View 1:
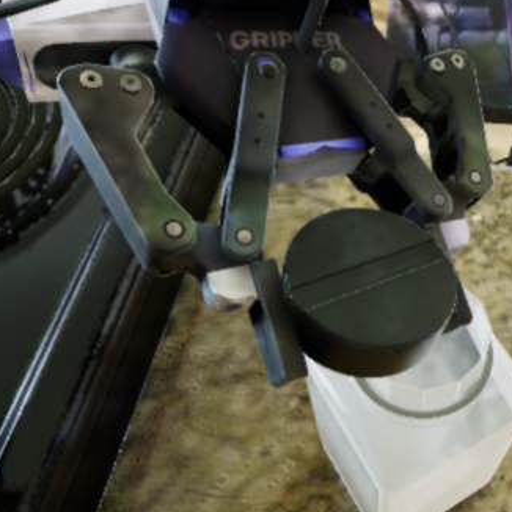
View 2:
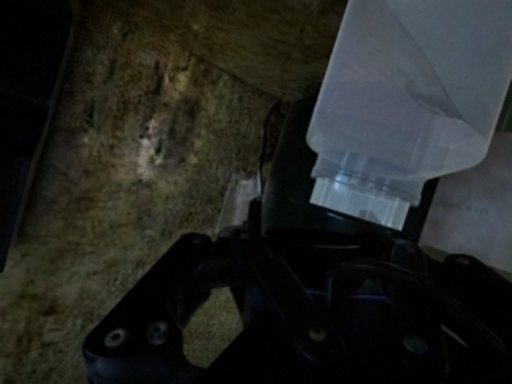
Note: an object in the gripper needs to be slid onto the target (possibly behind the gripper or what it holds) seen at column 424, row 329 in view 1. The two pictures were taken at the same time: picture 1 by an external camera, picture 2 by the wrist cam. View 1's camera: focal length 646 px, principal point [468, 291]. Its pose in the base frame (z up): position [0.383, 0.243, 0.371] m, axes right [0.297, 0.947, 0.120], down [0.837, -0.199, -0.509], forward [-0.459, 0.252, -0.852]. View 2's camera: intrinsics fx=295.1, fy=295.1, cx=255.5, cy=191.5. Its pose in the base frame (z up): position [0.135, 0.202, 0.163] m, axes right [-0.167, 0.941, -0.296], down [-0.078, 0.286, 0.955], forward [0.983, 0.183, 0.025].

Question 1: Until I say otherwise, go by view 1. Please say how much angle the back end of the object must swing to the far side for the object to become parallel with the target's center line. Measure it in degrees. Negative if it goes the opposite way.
-7

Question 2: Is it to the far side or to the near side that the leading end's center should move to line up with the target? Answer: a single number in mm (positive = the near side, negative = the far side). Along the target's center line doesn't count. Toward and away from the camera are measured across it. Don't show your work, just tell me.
-0.3

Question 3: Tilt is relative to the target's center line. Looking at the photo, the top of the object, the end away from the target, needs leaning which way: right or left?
left
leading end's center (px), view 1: [362, 306]
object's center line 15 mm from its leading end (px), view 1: [372, 279]
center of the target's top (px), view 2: [353, 215]
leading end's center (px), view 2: [313, 236]
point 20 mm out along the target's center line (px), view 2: [342, 250]
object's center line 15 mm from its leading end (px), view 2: [311, 265]
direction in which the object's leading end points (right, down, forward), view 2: [0.06, -1.00, -0.02]
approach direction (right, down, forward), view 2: [0.30, -0.95, -0.03]
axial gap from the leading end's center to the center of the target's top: 15.9 mm
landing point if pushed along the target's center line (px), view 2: [322, 206]
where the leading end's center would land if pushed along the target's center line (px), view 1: [363, 327]
